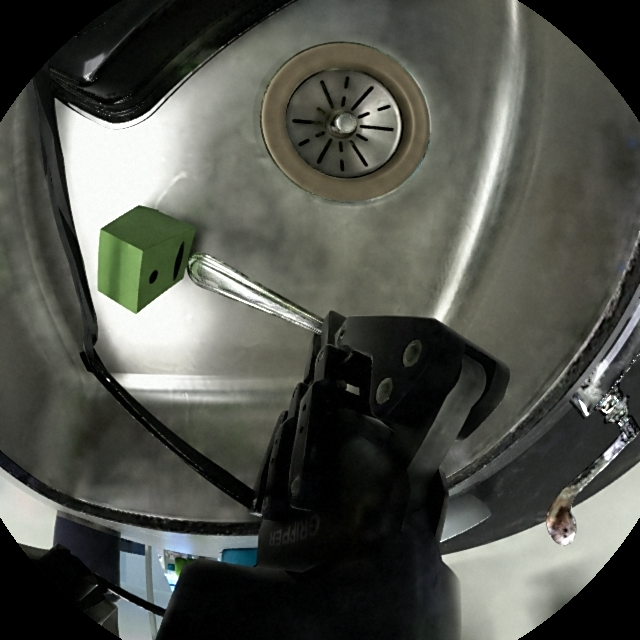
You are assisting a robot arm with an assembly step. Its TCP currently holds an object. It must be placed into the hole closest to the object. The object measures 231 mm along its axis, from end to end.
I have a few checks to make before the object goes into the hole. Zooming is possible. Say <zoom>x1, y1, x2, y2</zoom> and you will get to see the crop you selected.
<zoom>160, 190, 300, 330</zoom>
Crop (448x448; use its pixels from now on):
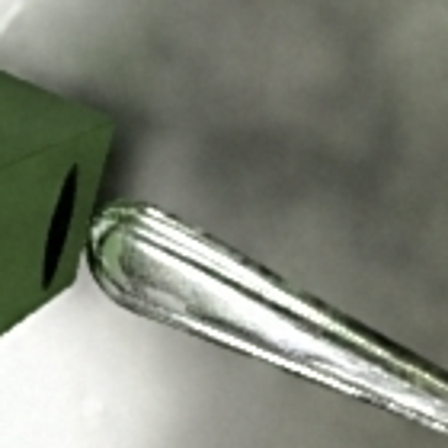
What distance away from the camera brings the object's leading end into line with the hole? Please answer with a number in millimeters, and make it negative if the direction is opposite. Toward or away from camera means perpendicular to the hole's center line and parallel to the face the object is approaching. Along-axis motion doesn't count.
0.2
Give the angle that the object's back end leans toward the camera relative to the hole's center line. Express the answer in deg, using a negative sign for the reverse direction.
-0.1
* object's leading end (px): (88, 231)
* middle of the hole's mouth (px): (59, 229)
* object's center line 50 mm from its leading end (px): (318, 344)
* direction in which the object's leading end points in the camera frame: [-0.89, -0.43, -0.15]
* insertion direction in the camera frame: [-0.89, -0.43, -0.15]
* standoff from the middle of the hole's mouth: 6.0 mm
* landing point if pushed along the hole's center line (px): (63, 219)
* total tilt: 0.3°
